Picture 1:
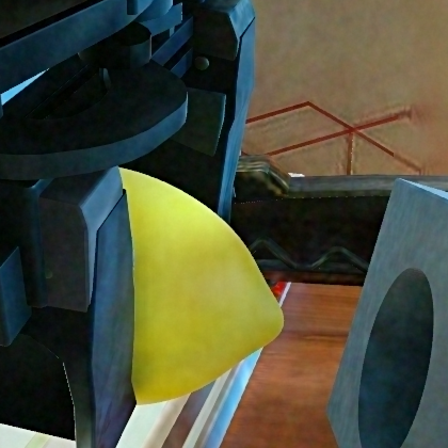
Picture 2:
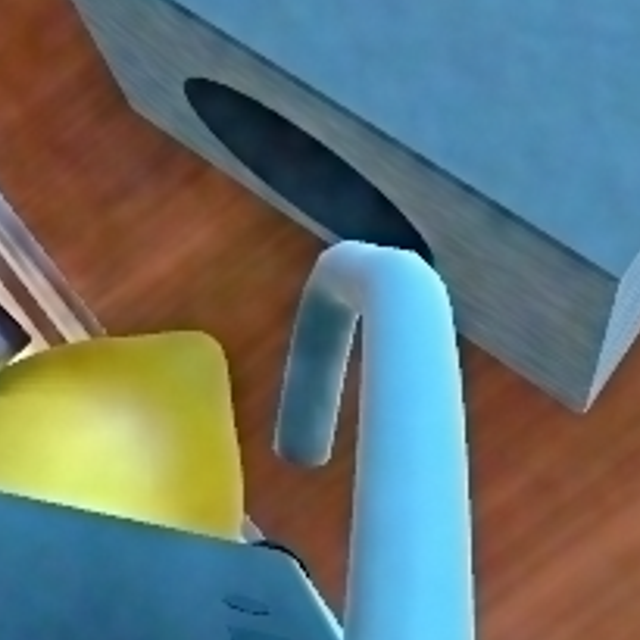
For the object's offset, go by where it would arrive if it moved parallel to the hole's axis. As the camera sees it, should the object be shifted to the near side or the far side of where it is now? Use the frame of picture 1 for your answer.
the far side
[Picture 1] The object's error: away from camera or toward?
Toward the camera.
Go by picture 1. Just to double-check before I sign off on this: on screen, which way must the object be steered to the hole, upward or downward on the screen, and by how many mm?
Downward, 2.4 mm
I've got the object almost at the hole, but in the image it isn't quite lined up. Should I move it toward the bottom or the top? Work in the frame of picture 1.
bottom
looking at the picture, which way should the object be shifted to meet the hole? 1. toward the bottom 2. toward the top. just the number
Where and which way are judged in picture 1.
1
